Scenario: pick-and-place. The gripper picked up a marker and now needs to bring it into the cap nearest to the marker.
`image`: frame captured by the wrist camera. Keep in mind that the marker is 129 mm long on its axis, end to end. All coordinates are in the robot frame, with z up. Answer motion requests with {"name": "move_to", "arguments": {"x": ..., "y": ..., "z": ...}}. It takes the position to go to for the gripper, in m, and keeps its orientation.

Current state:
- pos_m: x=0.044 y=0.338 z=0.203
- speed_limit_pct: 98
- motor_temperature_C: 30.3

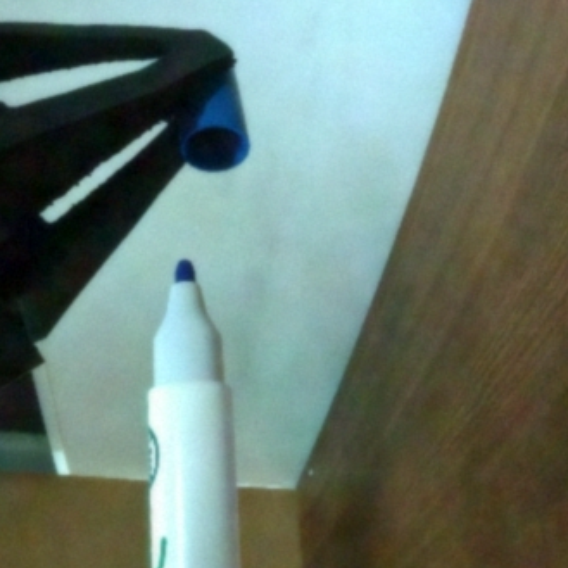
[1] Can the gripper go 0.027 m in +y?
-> {"name": "move_to", "arguments": {"x": 0.044, "y": 0.365, "z": 0.203}}
